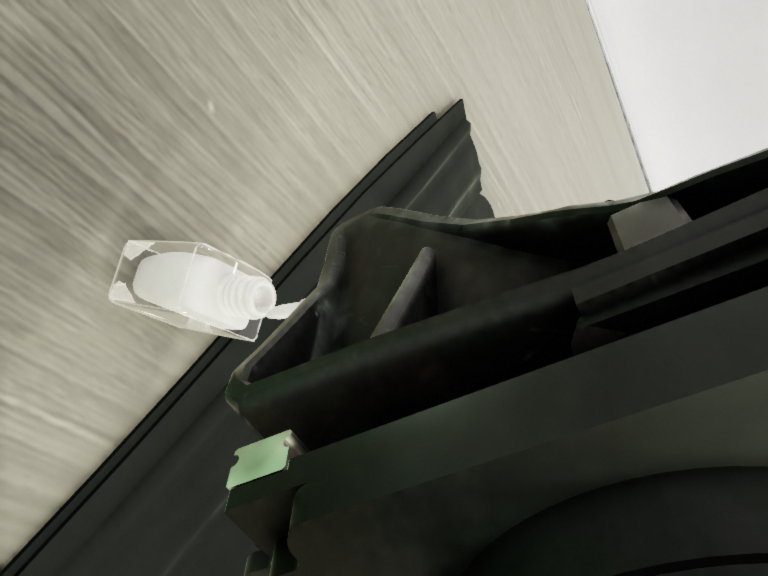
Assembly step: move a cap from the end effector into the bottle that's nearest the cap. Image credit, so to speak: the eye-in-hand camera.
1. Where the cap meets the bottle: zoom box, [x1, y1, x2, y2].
[220, 260, 320, 360]
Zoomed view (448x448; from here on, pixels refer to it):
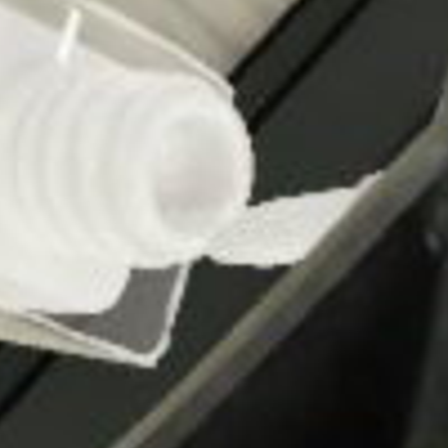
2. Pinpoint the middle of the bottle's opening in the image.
(196, 174)
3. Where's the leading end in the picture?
(218, 245)
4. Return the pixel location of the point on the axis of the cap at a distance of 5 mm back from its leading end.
(283, 231)
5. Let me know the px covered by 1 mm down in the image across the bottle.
16.7
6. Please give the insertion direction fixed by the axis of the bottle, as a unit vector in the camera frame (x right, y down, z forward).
[-0.82, -0.08, 0.57]
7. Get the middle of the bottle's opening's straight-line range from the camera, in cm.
20.8 cm
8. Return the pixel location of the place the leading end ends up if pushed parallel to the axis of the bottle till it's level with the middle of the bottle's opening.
(165, 237)
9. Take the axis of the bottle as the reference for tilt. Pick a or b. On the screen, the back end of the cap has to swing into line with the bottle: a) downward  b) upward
a
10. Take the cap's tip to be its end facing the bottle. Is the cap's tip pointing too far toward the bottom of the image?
Yes
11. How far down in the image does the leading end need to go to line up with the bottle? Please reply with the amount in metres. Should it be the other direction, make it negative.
-0.004
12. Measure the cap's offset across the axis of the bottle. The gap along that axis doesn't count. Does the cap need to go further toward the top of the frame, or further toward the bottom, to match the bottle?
Further toward the top
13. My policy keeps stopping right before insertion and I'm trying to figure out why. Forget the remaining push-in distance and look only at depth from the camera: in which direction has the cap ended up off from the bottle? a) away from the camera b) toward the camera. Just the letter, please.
b
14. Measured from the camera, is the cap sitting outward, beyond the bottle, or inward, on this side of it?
Inward
